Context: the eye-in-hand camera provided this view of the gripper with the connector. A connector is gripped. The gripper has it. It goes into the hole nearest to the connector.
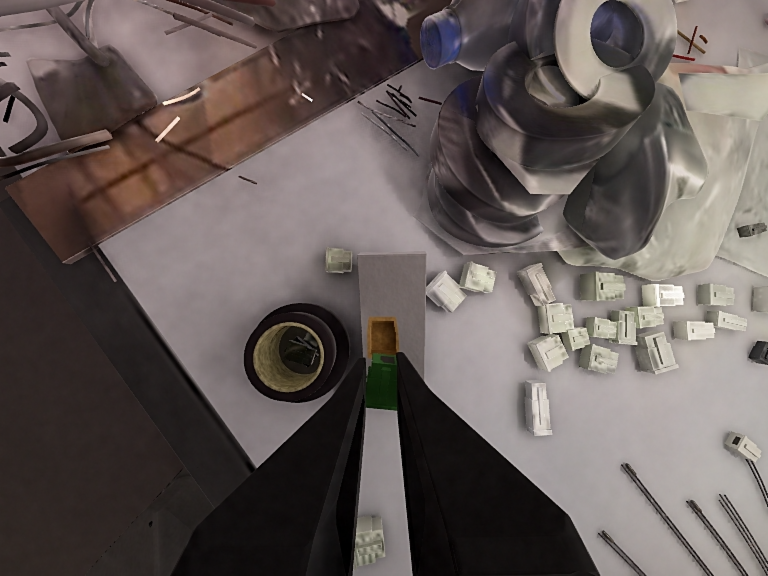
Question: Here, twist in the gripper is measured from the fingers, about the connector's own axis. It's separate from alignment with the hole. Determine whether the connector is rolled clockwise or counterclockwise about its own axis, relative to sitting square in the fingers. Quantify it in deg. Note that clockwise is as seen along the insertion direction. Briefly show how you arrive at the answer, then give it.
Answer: Across its leading end, its midline runs from [367, 372] to [399, 376]
Square in the fingers, that would run from [367, 374] to [399, 374]
So it's rolled about 8° clockwise
Final answer: clockwise, 8°
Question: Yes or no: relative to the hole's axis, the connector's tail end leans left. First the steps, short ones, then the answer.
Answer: Leading end at [383, 374]
10 mm back along its center line: [383, 389]
If it were straight, that would be at [381, 388]
The difference has a component of 2.3 px right
At about 2.46 px/mm, that's 2.3 / 2.46 = 0.9 mm
Its tail end leans asin(0.9 / 10) = 5° that way, so its leading end points left
Final answer: no
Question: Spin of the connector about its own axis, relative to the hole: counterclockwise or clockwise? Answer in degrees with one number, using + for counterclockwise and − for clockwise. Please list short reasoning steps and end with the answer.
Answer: Across its leading end, its midline runs from [367, 372] to [399, 376]
Matched to the hole, that would run from [367, 375] to [399, 374]
So it's rolled about 9° clockwise
Final answer: -9
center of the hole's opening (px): [382, 338]
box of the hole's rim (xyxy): [369, 320, 396, 355]
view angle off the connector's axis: 35°
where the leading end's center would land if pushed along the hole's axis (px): [388, 338]
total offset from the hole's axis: 3.2 mm
